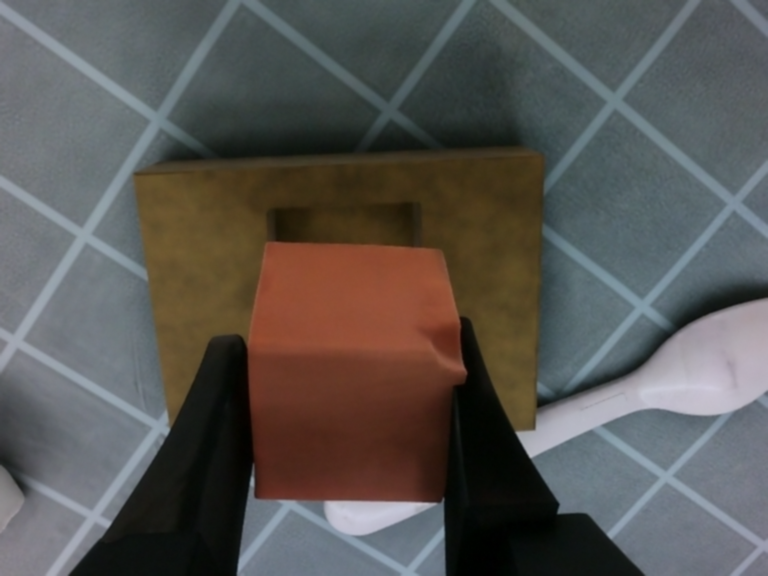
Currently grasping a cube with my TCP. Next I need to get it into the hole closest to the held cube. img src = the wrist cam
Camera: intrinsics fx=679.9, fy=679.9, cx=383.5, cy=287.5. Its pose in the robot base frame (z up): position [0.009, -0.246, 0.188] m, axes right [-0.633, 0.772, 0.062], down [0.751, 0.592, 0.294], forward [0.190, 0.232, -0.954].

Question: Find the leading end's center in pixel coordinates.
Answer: (347, 315)
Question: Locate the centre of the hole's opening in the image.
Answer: (346, 279)
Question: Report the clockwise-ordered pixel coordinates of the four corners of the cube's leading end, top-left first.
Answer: (261, 237), (442, 247), (422, 382), (262, 376)
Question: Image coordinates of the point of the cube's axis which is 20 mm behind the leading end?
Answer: (348, 376)
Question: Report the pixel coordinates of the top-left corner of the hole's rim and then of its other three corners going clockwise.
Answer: (261, 208), (421, 201), (424, 345), (275, 354)
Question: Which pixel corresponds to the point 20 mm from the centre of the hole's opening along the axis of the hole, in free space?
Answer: (347, 305)
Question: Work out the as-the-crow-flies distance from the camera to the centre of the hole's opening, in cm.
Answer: 17.0 cm
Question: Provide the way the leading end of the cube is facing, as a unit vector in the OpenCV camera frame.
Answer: [-0.05, -0.54, 0.84]
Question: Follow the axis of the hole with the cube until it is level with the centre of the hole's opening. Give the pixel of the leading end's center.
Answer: (346, 280)
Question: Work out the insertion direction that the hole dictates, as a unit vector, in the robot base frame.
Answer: [0.00, 0.00, -1.00]
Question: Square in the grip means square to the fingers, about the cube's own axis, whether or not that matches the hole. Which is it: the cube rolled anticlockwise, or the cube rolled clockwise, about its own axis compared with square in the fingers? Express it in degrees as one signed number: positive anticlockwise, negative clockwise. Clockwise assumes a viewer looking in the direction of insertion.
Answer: -6
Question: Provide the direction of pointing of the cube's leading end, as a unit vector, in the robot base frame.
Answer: [-0.21, -0.16, -0.96]
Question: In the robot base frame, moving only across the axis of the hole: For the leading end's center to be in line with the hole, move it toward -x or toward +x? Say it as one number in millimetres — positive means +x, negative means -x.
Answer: -0.1
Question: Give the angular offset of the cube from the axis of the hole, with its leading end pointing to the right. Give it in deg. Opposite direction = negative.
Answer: 1
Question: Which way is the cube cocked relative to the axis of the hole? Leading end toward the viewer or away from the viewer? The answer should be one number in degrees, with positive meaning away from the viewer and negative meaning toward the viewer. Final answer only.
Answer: -15
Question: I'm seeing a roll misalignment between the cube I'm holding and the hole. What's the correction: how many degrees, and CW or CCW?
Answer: 6° CCW
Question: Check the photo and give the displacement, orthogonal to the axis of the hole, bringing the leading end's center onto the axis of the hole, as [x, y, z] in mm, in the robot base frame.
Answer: [-0.1, -0.2, 0.0]
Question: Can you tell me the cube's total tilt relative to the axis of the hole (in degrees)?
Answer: 15
